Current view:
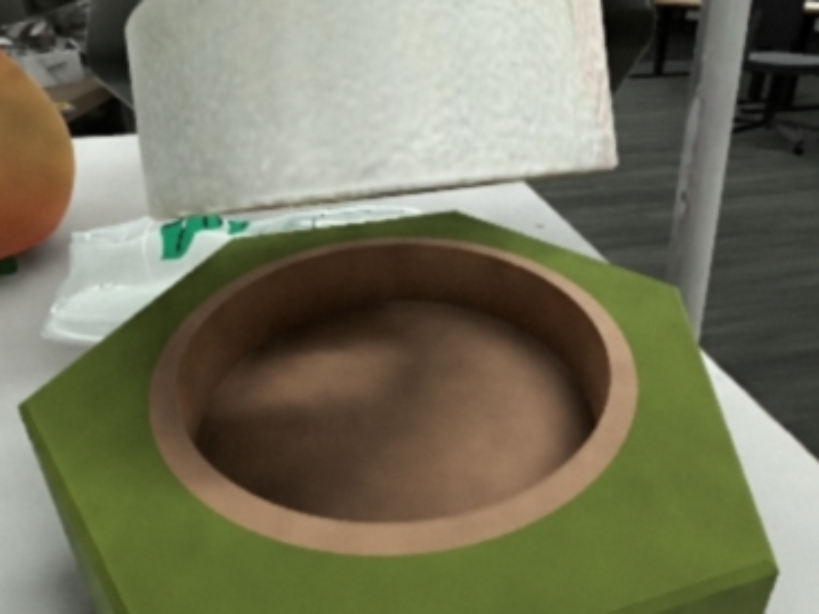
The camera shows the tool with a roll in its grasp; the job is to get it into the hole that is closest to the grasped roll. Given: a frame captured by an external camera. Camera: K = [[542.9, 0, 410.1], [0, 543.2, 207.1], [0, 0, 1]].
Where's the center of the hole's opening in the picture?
[395, 335]
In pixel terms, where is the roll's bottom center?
[387, 195]
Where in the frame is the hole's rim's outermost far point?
[391, 244]
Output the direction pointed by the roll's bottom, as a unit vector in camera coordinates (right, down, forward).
[0.11, 0.99, 0.02]
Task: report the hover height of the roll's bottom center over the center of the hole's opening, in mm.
20.9
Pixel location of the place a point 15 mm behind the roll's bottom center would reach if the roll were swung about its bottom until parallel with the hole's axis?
[382, 73]
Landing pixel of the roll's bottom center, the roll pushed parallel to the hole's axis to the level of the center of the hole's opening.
[392, 334]
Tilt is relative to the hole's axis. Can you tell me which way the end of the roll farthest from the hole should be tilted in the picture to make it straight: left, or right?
Right
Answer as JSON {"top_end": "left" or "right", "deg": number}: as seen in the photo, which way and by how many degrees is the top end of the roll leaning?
{"top_end": "left", "deg": 4}
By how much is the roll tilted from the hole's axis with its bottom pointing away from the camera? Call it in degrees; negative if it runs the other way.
-22
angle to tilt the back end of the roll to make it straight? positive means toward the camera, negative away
+22°
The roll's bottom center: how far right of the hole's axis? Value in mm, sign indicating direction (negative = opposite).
-0.4
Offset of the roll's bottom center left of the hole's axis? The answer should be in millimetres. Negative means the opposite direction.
0.4
